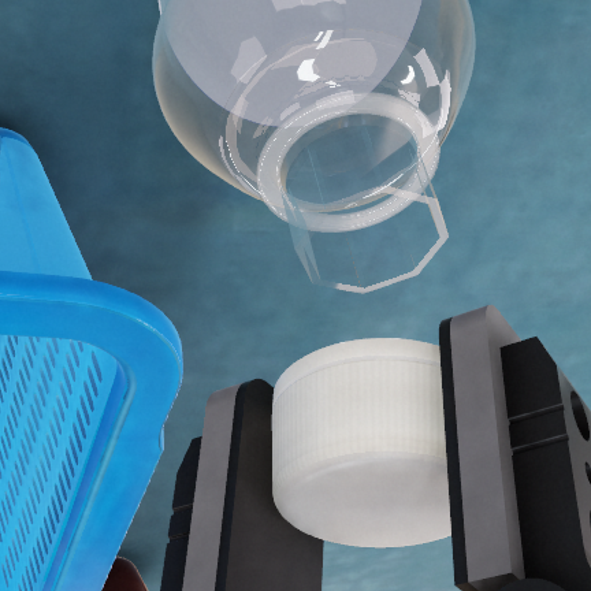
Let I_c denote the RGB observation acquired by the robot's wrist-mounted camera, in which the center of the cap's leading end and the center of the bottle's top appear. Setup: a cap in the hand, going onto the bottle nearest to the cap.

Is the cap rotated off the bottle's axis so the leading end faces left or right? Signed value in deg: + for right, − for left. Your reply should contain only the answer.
13

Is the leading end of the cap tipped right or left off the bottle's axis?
right
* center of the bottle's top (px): (373, 242)
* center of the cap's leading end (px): (382, 396)
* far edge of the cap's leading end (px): (398, 447)
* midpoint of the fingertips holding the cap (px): (377, 418)
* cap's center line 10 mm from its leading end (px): (383, 460)
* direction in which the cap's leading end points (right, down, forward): [-0.02, -0.79, 0.62]

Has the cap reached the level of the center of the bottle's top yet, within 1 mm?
no
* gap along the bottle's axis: 28.4 mm
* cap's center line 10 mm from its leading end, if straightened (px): (399, 457)
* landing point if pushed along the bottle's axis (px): (341, 249)
